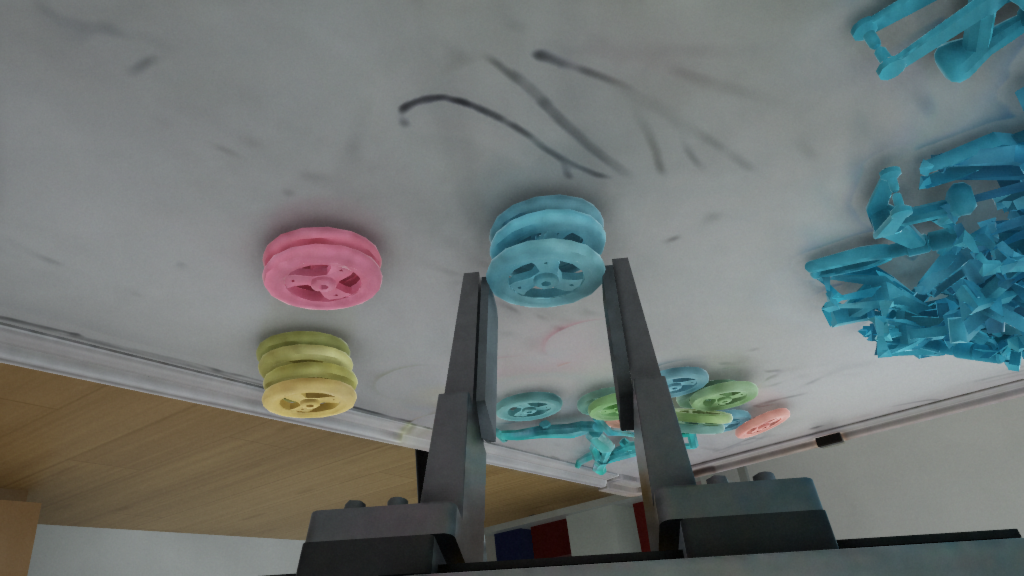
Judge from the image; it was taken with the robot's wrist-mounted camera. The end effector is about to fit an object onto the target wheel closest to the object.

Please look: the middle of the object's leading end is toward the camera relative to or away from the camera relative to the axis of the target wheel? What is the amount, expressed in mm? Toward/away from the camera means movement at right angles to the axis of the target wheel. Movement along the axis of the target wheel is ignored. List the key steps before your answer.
Leading end at (545, 267), target wheel at (549, 254)
Gap along the axis ≈ 3.1 mm
Pushed straight on, it lands at (543, 256)
Its miss has a component of 1.0 px away from the camera
Scale that way ≈ 1.92 px/mm
Offset = 1.0 / 1.92 = 0.5 mm
So: 0.5 mm away

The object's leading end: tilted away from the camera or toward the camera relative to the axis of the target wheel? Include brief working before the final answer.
If it were straight, the object would be seen about 61° from end-on
It's seen about 59° from end-on
Its back end leans 61 - 59 = 2° toward the camera, so its leading end points away from the camera
So: Away

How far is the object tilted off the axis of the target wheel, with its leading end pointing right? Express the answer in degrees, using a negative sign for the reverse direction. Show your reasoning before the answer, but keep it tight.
Leading end at (545, 267)
10 mm back along its center line: (547, 301)
If it were straight, that would be at (550, 301)
The difference has a component of 2.8 px left
At about 3.96 px/mm, that's 2.8 / 3.96 = 0.7 mm
Its back end leans asin(0.7 / 10) = 4° that way, so its leading end points right
So: 4

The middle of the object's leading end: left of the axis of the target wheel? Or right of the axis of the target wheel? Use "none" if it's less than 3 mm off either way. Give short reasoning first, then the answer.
Leading end at (545, 267), target wheel at (549, 254)
Gap along the axis ≈ 3.1 mm
Pushed straight on, it lands at (543, 256)
Its miss has a component of 5.8 px left
Scale that way ≈ 3.83 px/mm
Offset = 5.8 / 3.83 = 1.5 mm
So: none
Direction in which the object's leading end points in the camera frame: [-0.04, -0.87, 0.49]
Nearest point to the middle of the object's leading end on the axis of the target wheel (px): (550, 265)
